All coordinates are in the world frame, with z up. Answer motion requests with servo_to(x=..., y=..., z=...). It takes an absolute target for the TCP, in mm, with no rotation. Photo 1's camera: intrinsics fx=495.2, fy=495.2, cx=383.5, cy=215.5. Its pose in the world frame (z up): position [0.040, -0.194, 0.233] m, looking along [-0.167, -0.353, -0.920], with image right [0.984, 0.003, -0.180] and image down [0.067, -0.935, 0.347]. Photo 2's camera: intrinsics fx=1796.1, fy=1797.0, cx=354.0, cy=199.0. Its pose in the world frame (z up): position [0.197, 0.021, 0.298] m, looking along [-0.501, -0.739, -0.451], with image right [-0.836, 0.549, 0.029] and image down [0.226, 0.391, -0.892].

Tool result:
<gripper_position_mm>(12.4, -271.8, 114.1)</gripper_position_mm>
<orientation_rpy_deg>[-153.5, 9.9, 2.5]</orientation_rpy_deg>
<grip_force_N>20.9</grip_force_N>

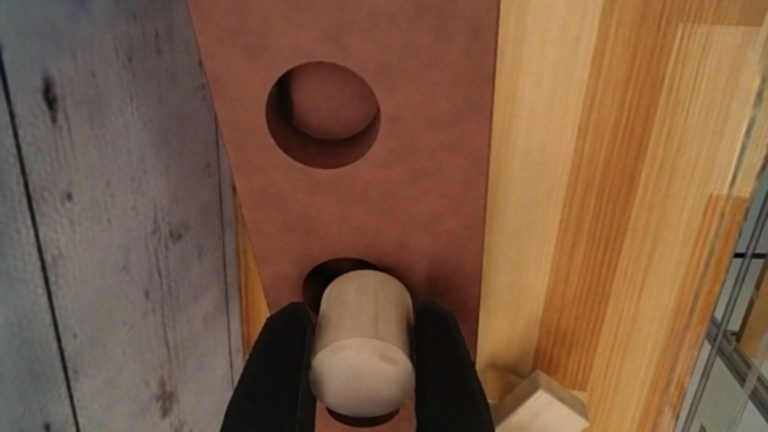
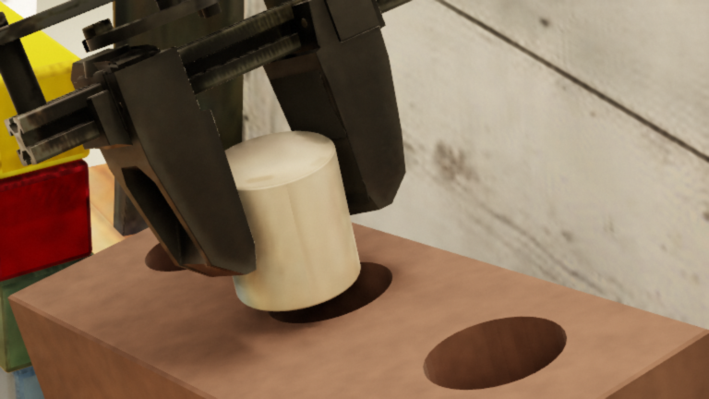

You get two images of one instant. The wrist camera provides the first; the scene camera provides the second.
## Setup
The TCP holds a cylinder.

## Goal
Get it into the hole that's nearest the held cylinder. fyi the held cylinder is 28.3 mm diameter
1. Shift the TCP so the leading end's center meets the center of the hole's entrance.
servo_to(x=5.1, y=-270.2, z=109.8)
